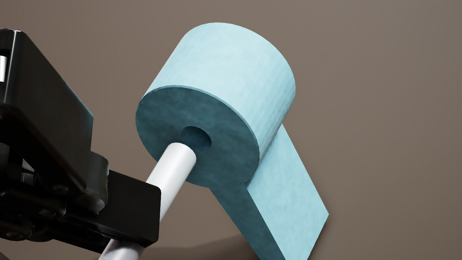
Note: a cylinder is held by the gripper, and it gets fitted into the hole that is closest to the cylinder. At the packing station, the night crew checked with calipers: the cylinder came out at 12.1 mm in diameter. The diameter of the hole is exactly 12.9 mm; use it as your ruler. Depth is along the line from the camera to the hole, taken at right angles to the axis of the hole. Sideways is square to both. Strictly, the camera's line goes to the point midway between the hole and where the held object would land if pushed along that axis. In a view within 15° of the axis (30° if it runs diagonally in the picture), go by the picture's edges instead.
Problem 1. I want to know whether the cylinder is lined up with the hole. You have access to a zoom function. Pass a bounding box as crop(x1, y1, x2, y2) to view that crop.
crop(120, 90, 240, 210)
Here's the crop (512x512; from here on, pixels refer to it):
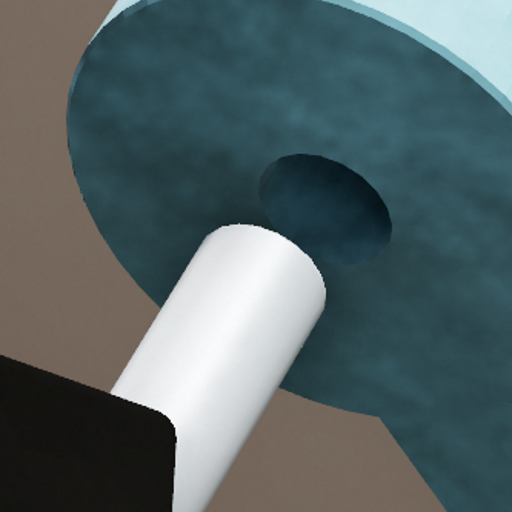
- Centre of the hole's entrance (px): (325, 209)
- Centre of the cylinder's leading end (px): (263, 274)
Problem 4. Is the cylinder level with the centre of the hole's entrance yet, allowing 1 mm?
No
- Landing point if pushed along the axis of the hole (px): (320, 181)
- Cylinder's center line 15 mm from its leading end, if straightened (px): (194, 388)
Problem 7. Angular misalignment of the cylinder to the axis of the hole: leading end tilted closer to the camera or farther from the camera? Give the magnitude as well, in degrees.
0 degrees
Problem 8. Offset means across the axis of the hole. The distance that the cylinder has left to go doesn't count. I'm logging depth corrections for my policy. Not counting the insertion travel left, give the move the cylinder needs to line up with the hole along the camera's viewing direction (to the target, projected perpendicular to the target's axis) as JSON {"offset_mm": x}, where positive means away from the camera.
{"offset_mm": 3.0}
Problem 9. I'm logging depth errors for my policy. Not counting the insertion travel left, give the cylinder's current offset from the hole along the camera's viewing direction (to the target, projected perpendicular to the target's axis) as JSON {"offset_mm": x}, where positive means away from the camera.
{"offset_mm": -3.0}
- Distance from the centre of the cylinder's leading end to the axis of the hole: 3.4 mm
